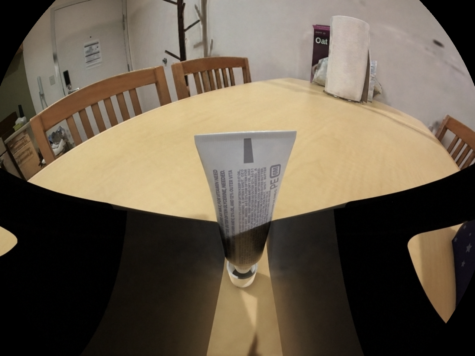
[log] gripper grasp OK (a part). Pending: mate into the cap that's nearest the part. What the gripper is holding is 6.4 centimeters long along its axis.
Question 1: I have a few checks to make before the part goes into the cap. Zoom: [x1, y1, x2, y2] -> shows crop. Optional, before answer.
[200, 190, 300, 290]
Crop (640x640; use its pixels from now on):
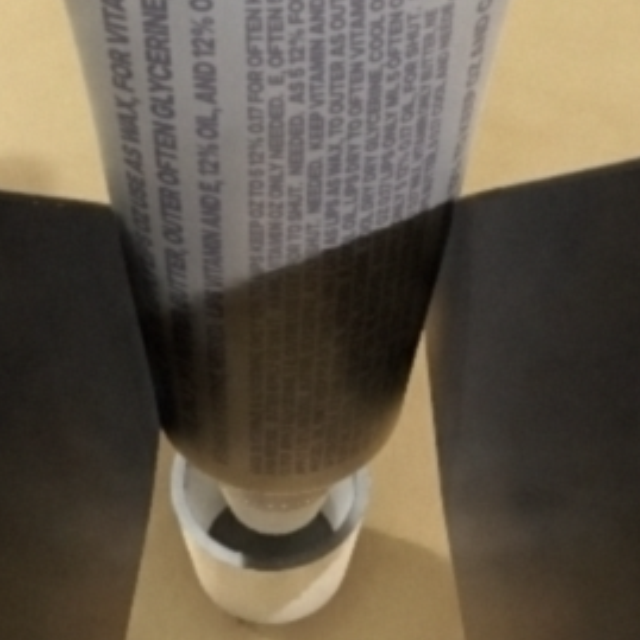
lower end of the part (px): (274, 497)
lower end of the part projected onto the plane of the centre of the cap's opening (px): (274, 502)
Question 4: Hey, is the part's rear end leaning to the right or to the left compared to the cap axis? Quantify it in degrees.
right, 1 degree
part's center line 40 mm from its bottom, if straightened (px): (282, 174)
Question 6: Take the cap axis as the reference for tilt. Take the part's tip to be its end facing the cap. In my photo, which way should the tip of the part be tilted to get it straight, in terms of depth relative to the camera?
Away from the camera
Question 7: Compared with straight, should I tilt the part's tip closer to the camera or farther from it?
Farther from the camera.
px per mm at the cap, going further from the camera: 11.8
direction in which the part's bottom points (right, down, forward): [0.00, 0.83, 0.56]
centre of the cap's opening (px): (270, 480)
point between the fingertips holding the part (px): (282, 271)
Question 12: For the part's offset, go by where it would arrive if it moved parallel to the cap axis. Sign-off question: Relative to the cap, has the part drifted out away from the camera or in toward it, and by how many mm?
In toward the camera, 1.9 mm
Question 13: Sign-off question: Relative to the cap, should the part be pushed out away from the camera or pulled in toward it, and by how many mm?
Out away from the camera, 1.9 mm
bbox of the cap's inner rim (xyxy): [185, 407, 355, 556]
